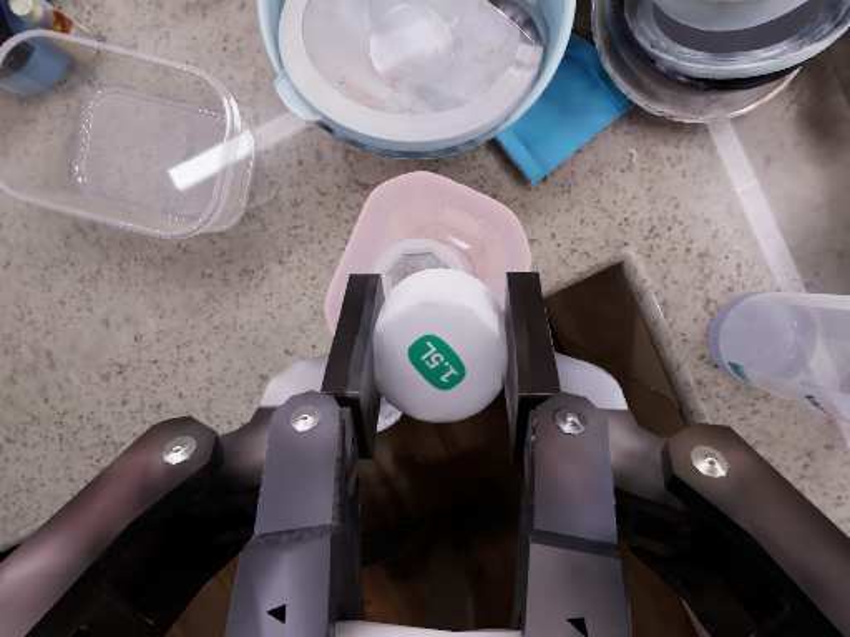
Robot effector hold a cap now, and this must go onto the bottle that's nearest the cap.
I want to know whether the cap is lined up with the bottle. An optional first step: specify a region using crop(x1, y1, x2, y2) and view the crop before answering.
crop(340, 170, 570, 400)
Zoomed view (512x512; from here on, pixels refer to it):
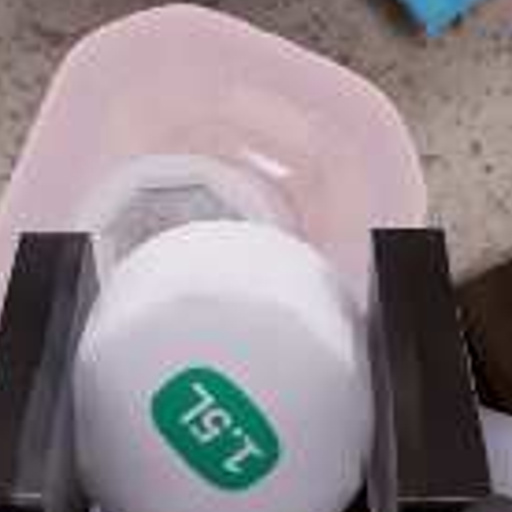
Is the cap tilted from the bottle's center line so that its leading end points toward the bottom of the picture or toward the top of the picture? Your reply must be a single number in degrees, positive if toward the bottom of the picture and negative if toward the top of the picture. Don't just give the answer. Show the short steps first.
Leading end at [226, 354]
20 mm back along its center line: [218, 426]
If it were straight, that would be at [223, 379]
The difference has a component of 48.4 px toward the bottom of the picture
At about 10.45 px/mm, that's 48.4 / 10.45 = 4.6 mm
Its tail end leans asin(4.6 / 20) = 13° that way, so its leading end points toward the top of the picture
Final answer: -13
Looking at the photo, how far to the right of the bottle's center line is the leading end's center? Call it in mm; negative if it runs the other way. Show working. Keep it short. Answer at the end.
Leading end at [226, 354], bottle at [177, 262]
Gap along the axis ≈ 28.5 mm
Pushed straight on, it lands at [229, 331]
Its miss has a component of 52.3 px to the right
Scale that way ≈ 7.31 px/mm
Offset = 52.3 / 7.31 = 7.2 mm
Final answer: 7.2
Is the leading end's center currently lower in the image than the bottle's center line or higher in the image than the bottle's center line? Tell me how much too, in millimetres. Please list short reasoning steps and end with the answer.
Leading end at [226, 354], bottle at [177, 262]
Gap along the axis ≈ 28.5 mm
Pushed straight on, it lands at [229, 331]
Its miss has a component of 68.0 px toward the bottom of the picture
Scale that way ≈ 7.25 px/mm
Offset = 68.0 / 7.25 = 9.4 mm
Final answer: lower, 9.4 mm
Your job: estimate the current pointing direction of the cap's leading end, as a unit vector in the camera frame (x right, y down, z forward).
[0.07, -0.32, 0.94]
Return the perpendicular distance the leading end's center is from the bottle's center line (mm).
11.8 mm
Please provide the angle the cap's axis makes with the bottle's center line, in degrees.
13°
